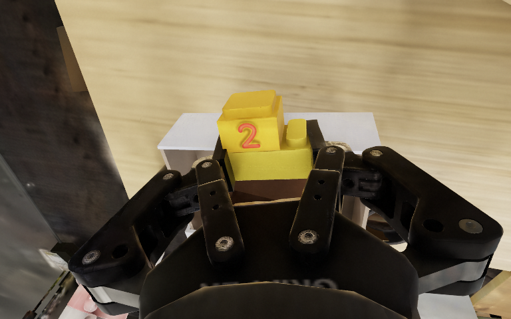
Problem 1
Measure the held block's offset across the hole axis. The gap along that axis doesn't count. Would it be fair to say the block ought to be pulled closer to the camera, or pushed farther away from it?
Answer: pulled
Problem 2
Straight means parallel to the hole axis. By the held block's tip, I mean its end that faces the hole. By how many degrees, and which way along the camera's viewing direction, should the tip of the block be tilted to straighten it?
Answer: 6° away from the camera
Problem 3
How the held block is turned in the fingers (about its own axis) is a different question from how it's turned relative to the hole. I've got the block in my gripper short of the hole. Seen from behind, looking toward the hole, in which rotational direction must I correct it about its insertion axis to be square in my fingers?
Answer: Counter-clockwise
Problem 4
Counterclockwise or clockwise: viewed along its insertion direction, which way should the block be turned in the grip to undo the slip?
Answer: It should be turned counterclockwise in the grip.
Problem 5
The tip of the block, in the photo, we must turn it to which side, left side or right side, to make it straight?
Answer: left
